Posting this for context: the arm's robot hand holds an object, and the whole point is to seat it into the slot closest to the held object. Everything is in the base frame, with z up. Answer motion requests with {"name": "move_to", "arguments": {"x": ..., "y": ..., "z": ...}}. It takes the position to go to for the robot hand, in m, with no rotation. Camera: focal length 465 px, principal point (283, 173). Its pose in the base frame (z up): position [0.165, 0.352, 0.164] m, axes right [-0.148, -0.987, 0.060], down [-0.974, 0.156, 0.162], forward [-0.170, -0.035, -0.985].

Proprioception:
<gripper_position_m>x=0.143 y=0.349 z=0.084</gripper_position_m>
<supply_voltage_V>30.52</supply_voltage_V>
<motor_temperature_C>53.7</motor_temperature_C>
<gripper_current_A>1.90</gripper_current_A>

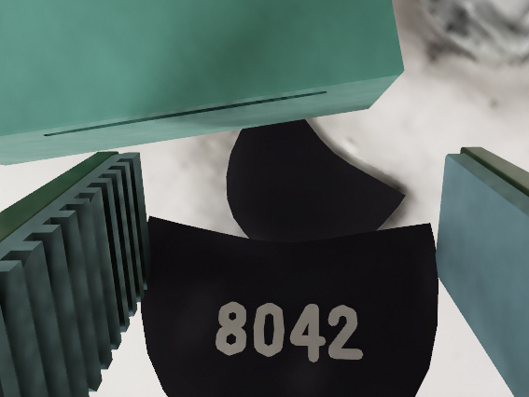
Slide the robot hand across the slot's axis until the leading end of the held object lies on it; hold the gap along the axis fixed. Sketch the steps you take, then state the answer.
Now at x=0.143 y=0.349 z=0.084
Move by x=0.000 y=0.016 z=0.000
x: 0.143 + 0.000 = 0.143
y: 0.349 + 0.016 = 0.365
z: 0.084 + 0.000 = 0.084
Final answer: {"name": "move_to", "arguments": {"x": 0.143, "y": 0.365, "z": 0.084}}
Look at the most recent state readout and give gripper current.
1.90 A
